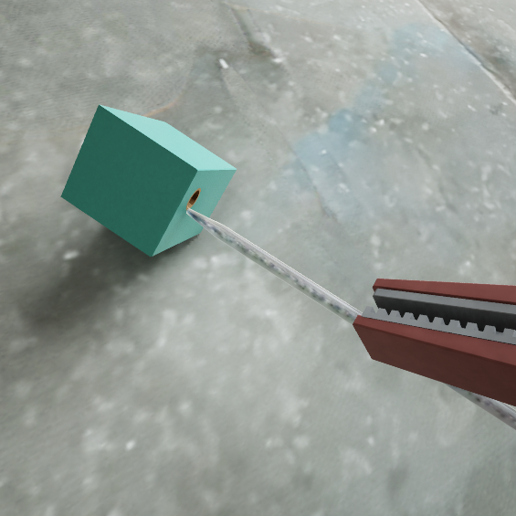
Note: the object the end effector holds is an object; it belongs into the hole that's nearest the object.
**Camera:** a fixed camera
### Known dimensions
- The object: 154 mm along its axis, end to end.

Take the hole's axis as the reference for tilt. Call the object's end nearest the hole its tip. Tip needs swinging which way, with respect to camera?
Toward the camera.
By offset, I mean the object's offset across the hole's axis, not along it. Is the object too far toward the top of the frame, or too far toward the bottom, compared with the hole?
Too far toward the bottom
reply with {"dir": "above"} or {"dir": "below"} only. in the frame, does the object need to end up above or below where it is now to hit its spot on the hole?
{"dir": "above"}
